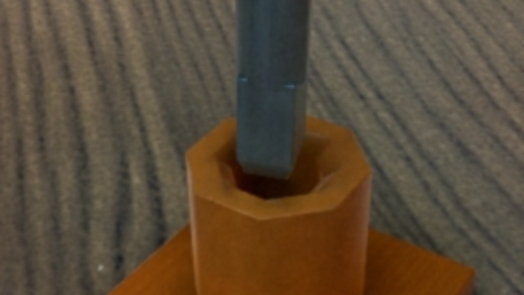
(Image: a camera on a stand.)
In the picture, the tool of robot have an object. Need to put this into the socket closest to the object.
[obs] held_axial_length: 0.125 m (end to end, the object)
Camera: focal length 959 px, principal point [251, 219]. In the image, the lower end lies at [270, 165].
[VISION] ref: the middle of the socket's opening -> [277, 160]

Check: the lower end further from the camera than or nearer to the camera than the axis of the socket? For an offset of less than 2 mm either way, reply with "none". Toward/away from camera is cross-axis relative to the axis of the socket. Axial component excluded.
nearer
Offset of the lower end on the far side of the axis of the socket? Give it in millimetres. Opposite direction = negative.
-5.6
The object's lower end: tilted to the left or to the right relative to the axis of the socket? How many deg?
left, 1°
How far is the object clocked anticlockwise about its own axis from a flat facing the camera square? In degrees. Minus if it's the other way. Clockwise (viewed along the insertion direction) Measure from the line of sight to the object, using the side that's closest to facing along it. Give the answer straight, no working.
-13
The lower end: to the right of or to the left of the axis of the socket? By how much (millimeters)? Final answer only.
left, 0.9 mm
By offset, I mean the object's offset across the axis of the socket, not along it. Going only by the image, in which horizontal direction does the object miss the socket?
Leftward
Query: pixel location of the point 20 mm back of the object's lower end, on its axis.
[273, 39]
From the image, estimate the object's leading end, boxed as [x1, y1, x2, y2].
[240, 147, 300, 183]
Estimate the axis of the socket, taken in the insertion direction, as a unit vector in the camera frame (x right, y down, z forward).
[0.02, 0.77, 0.63]
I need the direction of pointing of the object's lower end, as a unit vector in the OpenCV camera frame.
[0.00, 0.77, 0.64]
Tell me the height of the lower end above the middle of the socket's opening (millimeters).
3.2 mm
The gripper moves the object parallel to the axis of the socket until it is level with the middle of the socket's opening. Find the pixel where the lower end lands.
[271, 183]
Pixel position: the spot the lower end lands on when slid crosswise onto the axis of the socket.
[277, 142]
